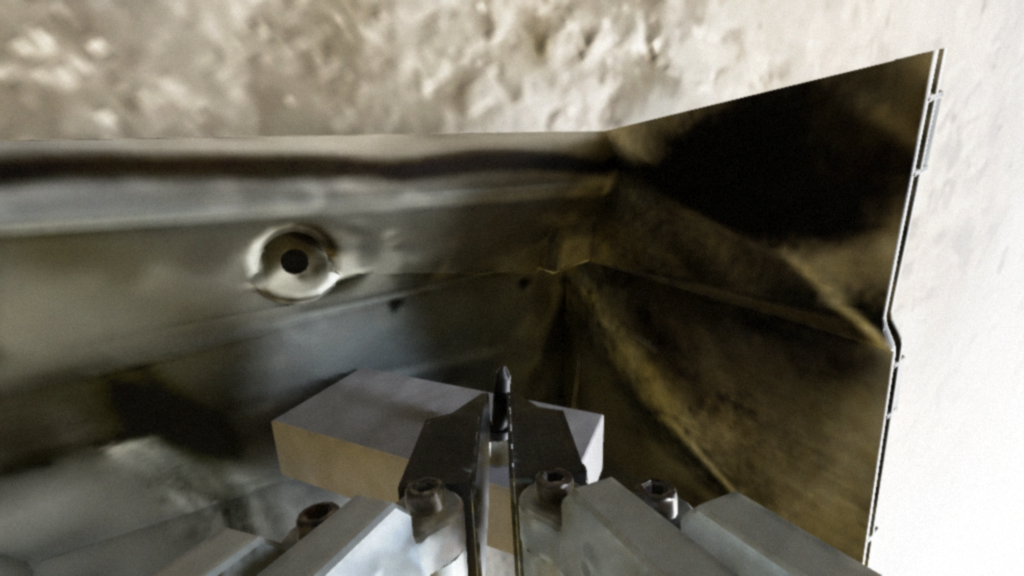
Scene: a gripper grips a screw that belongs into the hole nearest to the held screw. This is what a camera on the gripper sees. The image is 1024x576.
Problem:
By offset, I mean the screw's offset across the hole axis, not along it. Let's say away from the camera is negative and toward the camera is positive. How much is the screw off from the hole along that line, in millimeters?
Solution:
-6.7 mm
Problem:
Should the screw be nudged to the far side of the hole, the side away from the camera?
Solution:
No
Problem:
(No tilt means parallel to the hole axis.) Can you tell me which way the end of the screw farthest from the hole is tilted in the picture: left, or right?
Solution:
Right
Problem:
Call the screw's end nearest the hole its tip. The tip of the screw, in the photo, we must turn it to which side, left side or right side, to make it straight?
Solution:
right
